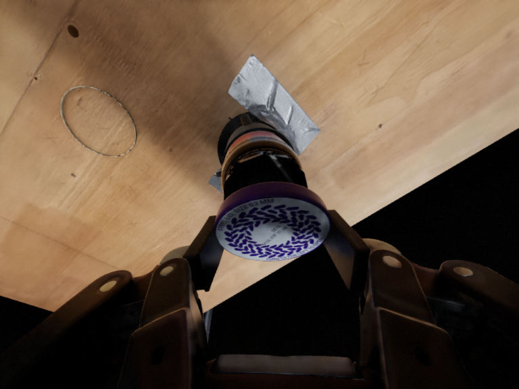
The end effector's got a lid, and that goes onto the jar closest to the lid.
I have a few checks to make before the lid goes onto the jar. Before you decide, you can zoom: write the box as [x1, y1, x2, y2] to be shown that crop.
[200, 140, 390, 330]
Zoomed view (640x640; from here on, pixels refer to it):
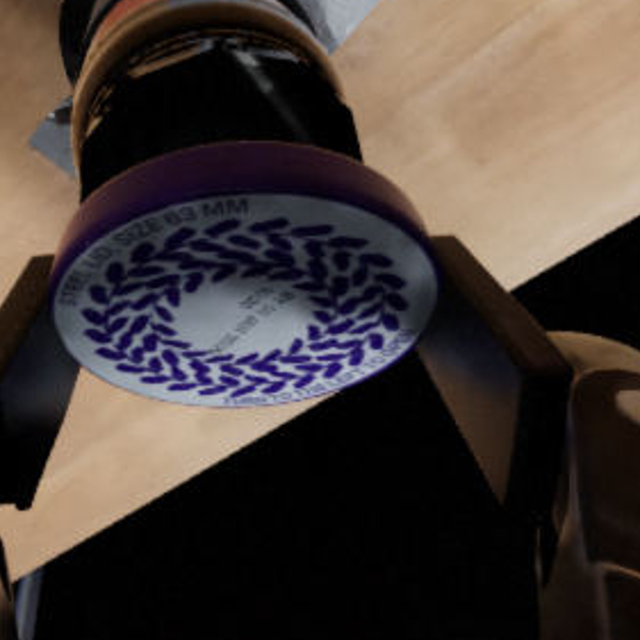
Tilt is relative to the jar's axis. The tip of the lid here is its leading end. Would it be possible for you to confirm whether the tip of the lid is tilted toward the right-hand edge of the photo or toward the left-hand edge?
It is tilted toward the right-hand edge.
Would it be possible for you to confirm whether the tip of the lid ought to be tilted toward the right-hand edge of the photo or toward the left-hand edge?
It ought to be tilted toward the left-hand edge.
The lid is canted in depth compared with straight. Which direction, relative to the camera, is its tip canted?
Toward the camera
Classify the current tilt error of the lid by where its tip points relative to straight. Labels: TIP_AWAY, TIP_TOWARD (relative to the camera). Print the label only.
TIP_TOWARD
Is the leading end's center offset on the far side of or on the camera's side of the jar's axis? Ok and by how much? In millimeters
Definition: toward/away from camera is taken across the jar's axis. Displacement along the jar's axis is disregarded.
7.8 mm to the far side
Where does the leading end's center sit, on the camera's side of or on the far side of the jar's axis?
Far side
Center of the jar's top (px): [224, 192]
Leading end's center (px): [239, 278]
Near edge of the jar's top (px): [190, 53]
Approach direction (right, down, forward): [-0.08, -0.47, 0.88]
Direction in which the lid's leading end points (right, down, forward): [-0.02, -0.69, 0.72]
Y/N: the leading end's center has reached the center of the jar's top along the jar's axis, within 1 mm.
No
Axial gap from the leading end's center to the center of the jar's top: 18.6 mm
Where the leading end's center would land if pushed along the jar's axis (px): [227, 224]
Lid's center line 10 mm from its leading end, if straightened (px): [248, 315]
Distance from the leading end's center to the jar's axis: 7.9 mm
